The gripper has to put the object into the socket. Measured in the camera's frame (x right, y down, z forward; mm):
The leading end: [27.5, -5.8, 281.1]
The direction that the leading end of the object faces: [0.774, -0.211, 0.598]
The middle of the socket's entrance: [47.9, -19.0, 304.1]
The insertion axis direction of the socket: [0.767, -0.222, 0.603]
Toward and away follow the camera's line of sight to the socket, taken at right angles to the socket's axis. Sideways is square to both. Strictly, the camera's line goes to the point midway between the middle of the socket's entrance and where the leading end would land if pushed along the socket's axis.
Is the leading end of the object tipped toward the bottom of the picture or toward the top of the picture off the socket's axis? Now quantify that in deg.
Down, 1°
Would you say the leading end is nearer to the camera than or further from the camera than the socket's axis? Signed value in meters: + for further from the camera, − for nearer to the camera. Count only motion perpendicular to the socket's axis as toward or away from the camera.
-0.004
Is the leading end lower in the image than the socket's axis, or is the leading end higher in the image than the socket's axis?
Lower
